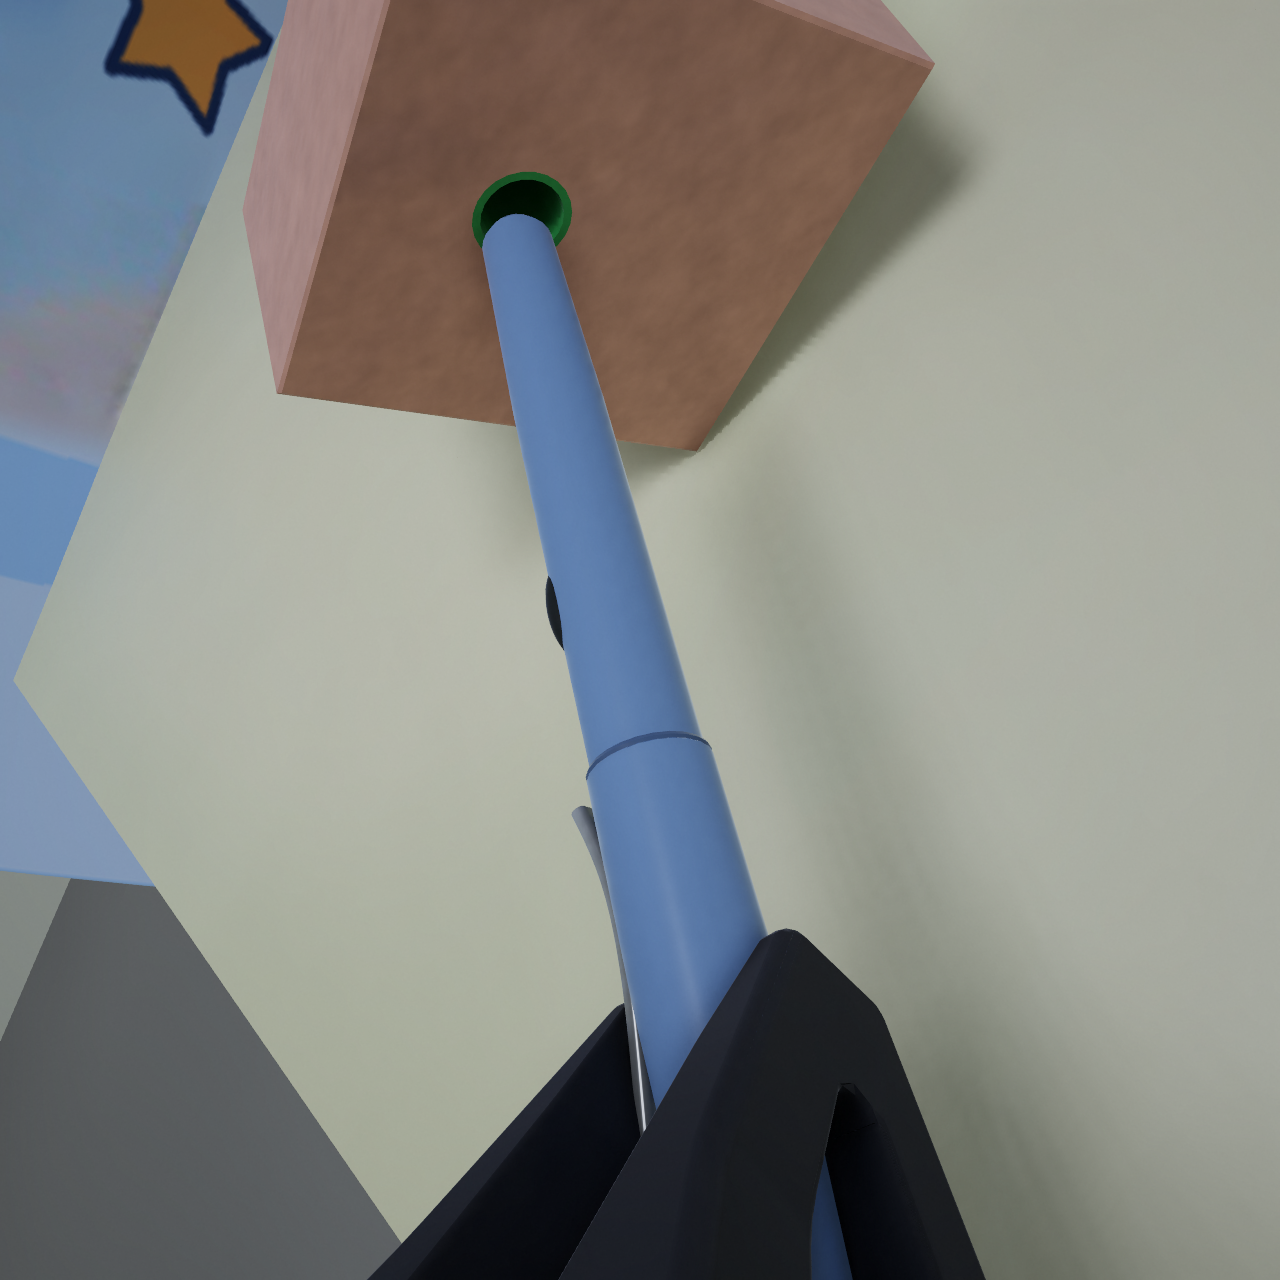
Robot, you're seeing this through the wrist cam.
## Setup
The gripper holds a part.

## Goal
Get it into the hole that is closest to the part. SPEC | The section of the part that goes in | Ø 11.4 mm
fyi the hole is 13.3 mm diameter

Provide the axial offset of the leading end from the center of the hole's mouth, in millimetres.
16.0

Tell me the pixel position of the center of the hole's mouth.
(522, 218)

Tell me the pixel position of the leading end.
(515, 236)

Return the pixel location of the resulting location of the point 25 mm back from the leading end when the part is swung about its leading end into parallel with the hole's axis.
(561, 350)

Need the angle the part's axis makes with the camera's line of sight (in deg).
38

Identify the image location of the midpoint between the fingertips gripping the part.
(745, 1003)

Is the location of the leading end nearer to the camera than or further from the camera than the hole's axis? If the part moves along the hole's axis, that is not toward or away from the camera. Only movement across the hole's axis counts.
nearer

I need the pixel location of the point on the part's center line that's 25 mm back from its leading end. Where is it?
(546, 360)

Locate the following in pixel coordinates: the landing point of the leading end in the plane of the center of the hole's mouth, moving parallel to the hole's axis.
(489, 173)

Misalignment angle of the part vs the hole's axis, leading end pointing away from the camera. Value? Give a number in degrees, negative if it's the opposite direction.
-1

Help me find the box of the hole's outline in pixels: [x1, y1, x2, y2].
[480, 179, 564, 255]
